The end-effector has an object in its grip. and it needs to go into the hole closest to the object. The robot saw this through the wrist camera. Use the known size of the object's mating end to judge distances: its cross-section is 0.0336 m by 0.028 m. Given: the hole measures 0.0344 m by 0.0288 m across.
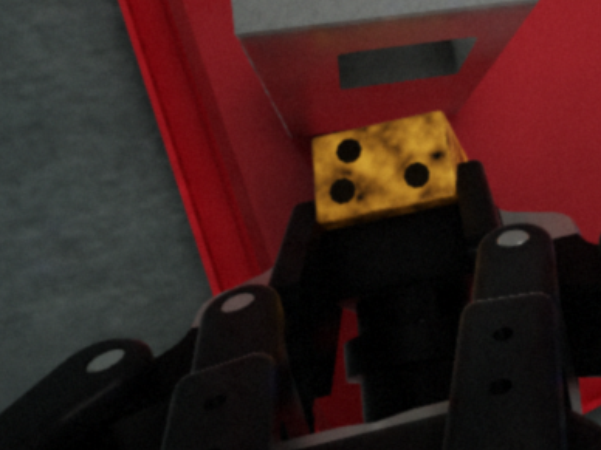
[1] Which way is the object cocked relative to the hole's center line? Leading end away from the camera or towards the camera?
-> Away
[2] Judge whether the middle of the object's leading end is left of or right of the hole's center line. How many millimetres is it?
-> Left, 4.6 mm
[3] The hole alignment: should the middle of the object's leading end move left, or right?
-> Right
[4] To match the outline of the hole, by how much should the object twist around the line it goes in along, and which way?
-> Clockwise, 15°.
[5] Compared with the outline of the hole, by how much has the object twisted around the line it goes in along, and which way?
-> Anticlockwise, 15°.
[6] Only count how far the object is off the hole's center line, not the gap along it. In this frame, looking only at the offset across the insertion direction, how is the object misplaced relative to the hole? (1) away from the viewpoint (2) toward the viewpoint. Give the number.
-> 1
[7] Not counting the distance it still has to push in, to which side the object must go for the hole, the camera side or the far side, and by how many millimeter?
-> To the camera side, 4.9 mm.
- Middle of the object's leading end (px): (395, 148)
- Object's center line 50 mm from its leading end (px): (425, 390)
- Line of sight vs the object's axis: 69°
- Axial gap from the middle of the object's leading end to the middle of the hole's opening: 17.5 mm
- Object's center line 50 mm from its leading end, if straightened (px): (430, 386)
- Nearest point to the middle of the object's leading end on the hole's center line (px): (416, 142)
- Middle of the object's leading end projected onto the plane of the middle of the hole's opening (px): (384, 72)
